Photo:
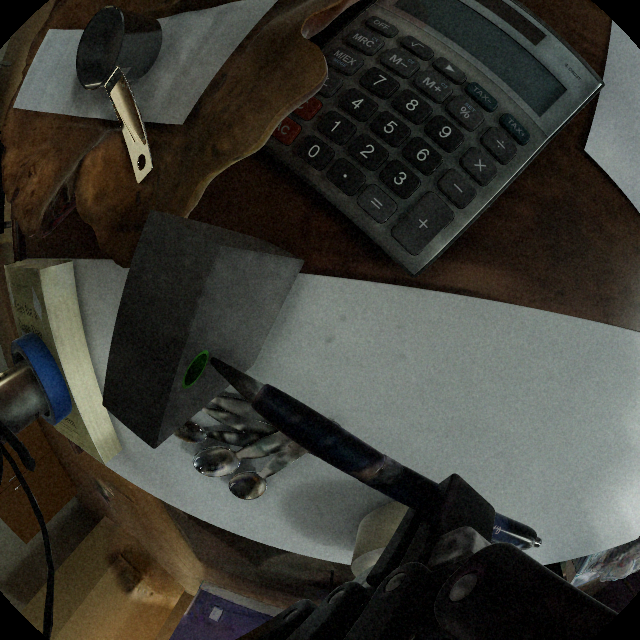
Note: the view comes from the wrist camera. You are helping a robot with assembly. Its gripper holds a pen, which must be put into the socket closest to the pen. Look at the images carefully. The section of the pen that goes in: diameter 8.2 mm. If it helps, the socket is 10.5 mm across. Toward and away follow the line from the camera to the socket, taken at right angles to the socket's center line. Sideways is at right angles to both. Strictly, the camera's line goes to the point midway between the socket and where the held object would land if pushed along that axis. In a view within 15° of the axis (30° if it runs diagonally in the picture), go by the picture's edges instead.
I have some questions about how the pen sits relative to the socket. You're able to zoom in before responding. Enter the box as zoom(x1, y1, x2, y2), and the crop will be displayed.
zoom(140, 290, 300, 450)
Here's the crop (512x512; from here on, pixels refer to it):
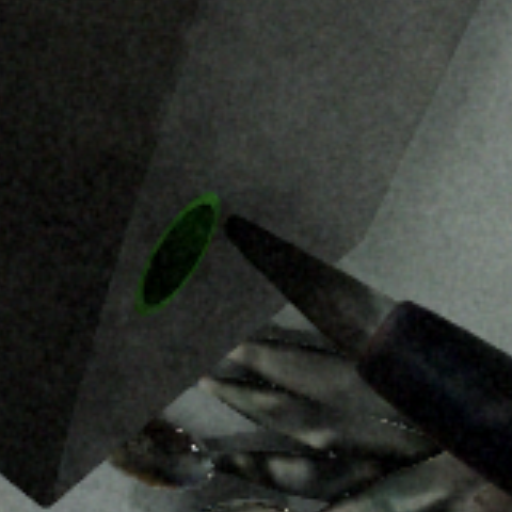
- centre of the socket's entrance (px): (178, 255)
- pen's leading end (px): (226, 220)
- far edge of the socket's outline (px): (195, 264)
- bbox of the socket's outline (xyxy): [142, 203, 213, 305]
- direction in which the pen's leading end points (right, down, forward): [-0.82, -0.56, 0.05]
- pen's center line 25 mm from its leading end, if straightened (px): (474, 370)
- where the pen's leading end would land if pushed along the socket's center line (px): (207, 208)

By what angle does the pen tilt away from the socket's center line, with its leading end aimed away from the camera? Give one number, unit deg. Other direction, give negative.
-2

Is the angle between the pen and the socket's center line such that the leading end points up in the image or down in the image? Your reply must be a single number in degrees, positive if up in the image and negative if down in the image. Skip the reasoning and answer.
5
